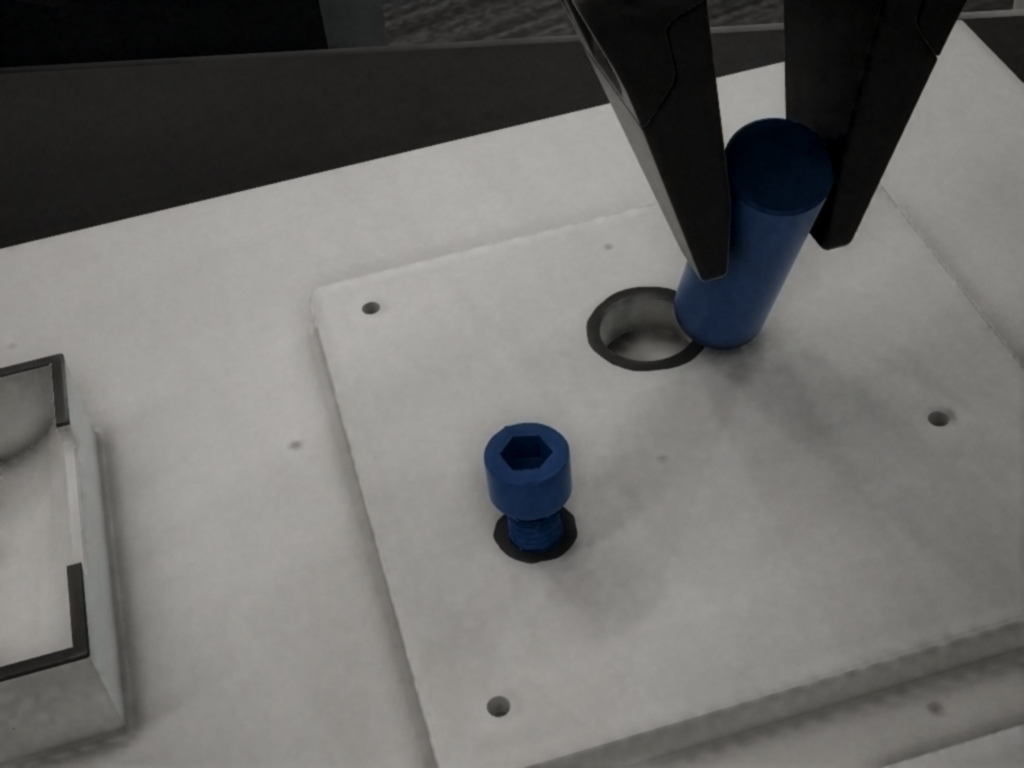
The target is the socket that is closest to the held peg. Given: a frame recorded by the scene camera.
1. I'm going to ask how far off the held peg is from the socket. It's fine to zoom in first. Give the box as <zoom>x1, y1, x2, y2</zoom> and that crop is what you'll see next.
<zoom>454, 0, 1024, 570</zoom>
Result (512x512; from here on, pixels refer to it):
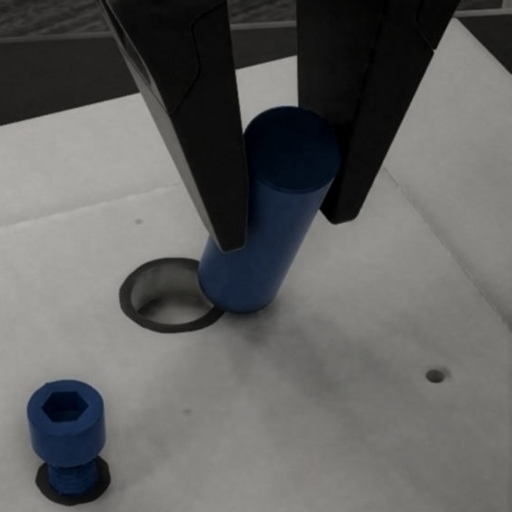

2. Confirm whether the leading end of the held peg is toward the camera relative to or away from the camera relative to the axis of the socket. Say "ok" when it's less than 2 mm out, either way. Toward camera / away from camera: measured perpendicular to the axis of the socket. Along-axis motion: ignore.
ok

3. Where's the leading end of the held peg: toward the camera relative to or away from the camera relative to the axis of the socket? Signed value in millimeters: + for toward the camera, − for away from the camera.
0.6

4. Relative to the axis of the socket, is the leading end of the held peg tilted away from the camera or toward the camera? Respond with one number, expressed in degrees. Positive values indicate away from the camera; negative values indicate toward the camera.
24

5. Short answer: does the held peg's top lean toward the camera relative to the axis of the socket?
Yes

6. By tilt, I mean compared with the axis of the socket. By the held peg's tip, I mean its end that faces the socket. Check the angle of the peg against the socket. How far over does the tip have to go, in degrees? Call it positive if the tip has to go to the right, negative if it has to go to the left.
+9°

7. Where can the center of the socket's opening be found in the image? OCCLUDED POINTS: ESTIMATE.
[173, 294]

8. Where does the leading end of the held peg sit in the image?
[238, 277]

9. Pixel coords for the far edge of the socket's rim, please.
[174, 265]

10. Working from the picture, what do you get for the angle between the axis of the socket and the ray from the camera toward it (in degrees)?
47°

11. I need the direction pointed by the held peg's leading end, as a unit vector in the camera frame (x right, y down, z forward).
[-0.04, 0.36, 0.93]

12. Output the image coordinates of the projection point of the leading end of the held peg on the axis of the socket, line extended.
[173, 276]

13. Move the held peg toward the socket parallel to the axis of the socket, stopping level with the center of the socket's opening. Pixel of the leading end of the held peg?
[238, 295]
